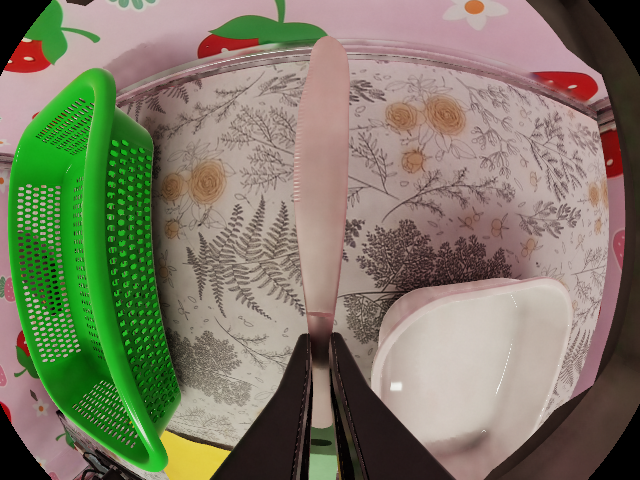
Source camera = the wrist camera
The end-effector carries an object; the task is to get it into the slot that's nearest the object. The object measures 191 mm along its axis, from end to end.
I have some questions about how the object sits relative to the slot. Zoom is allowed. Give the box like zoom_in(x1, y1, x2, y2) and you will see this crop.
zoom_in(250, 320, 410, 480)
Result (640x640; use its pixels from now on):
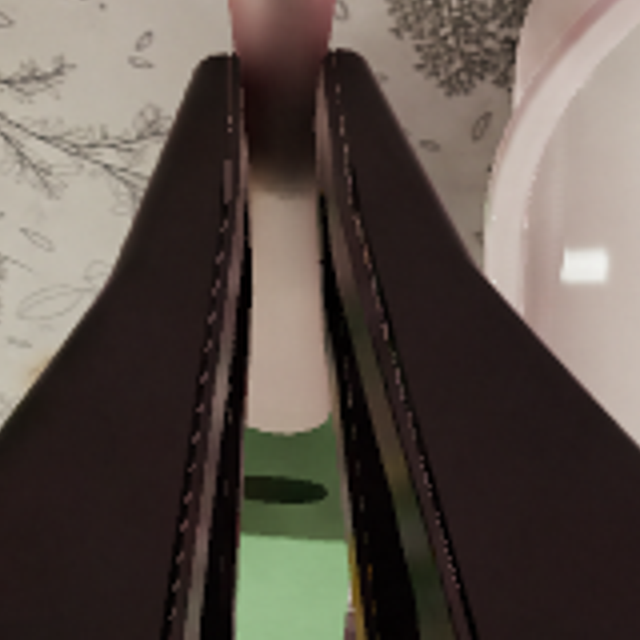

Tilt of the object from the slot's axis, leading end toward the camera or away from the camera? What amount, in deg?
17 deg away

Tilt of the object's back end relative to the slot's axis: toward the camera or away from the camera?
toward

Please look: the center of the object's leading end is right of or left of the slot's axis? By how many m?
0.0001 m right

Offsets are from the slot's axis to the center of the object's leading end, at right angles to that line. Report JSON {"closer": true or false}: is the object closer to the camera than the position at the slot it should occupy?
{"closer": true}

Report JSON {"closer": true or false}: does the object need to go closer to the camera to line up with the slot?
{"closer": false}

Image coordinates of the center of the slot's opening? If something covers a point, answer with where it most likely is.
(275, 489)

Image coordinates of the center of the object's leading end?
(277, 429)

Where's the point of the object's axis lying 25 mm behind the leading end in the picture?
(278, 357)

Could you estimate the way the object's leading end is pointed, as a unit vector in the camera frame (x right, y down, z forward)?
[-0.01, 0.93, 0.36]

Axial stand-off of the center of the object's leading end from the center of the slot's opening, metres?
0.0224 m

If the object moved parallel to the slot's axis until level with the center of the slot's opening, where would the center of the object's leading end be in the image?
(275, 510)

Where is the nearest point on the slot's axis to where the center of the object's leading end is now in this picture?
(277, 408)
